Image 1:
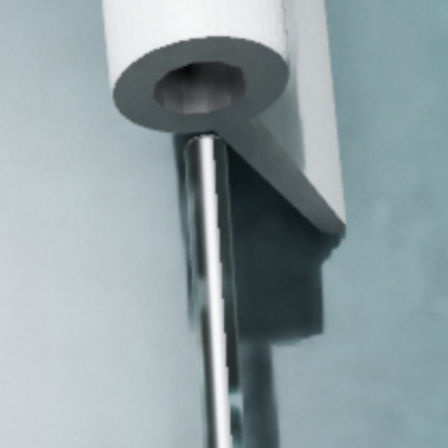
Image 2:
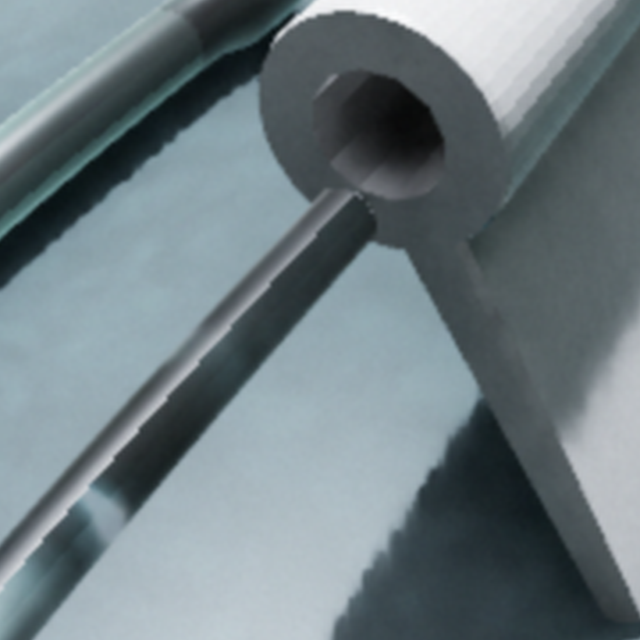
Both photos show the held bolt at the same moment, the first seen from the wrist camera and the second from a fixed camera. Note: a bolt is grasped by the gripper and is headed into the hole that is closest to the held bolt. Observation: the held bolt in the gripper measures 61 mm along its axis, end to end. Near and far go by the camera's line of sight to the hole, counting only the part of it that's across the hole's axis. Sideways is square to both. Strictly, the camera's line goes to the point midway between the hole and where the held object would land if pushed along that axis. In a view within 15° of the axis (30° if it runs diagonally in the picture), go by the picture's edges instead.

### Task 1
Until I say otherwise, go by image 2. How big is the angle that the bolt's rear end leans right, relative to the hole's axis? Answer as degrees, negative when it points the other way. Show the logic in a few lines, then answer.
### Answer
Leading end at (351, 211)
30 mm back along its center line: (52, 548)
If it were straight, that would be at (66, 554)
The difference has a component of 14.8 px left
At about 20.12 px/mm, that's 14.8 / 20.12 = 0.7 mm
Its rear end leans asin(0.7 / 30) = 1° that way, so its leading end points right
=> -1
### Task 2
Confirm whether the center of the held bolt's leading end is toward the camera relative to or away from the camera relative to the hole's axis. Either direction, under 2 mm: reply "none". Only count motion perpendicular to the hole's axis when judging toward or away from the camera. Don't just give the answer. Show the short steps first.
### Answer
Image 2: leading end at (351, 211), hole at (377, 136)
Image 1: leading end at (204, 142), hole at (200, 88)
Let g be the gap along the axis, d the offset away from image 2's camera, and s the offset to the right in image 2
s ≈ 2.0 mm
In image 2 it looks 4.6 mm out along the axis: 0.69 g + 0.72 d - 0.01 s = 4.6
In image 1 it looks -0.1 mm across the axis (right is positive): -0.64 d + 0.77 s = -0.1
Solving: g = 4.0 mm, d = 2.6 mm
=> away
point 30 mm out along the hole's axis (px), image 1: (228, 381)
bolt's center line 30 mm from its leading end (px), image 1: (222, 428)
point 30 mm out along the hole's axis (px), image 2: (96, 455)
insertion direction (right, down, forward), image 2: [0.38, -0.65, 0.66]
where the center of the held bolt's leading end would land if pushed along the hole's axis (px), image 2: (381, 178)
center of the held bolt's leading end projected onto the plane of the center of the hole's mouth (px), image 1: (201, 105)
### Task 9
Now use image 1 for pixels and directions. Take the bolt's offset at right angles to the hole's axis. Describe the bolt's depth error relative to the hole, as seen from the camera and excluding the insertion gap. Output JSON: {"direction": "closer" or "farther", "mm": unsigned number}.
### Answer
{"direction": "farther", "mm": 3.2}
